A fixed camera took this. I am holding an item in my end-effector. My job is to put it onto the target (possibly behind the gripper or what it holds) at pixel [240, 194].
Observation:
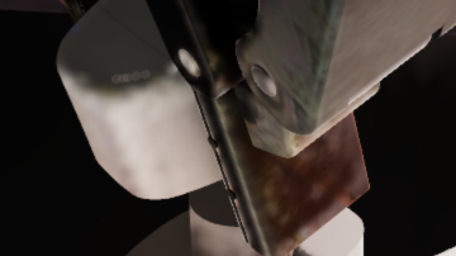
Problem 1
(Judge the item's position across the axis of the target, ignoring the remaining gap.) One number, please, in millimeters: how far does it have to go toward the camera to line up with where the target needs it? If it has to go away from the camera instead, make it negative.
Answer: -0.8 mm
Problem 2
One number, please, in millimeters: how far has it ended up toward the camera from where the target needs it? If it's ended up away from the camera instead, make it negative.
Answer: +0.8 mm
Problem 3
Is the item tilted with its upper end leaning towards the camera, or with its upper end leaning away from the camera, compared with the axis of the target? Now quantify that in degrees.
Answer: Towards, 10°
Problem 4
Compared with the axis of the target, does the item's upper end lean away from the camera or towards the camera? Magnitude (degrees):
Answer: Towards, 10°
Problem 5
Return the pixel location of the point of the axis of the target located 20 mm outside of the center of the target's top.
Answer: (237, 94)
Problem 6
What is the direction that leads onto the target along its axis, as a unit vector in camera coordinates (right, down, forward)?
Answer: [0.03, 0.85, 0.52]
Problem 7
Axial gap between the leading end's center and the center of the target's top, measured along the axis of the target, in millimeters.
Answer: 19.0 mm
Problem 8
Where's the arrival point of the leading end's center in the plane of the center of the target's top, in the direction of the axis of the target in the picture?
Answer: (230, 198)
